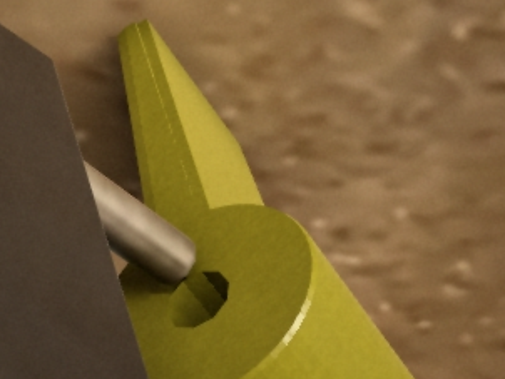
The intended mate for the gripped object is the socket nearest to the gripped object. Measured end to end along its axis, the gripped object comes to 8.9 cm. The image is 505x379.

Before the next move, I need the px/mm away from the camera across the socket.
6.4
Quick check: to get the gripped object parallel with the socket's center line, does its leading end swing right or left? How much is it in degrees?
left, 12°
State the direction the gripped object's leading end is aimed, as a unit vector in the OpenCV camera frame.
[0.73, 0.54, 0.42]
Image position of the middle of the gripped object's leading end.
(177, 262)
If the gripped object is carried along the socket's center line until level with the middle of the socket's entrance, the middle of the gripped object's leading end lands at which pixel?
(183, 270)
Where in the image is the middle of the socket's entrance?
(197, 299)
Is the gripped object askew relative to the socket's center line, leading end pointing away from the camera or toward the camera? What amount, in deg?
away, 2°
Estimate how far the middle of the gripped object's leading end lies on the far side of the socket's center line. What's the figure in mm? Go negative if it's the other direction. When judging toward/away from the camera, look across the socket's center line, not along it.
5.0
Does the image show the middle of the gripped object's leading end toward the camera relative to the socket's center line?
no
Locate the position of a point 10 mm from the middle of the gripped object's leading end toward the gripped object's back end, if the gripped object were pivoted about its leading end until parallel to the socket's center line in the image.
(126, 200)
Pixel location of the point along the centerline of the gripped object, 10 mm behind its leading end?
(111, 216)
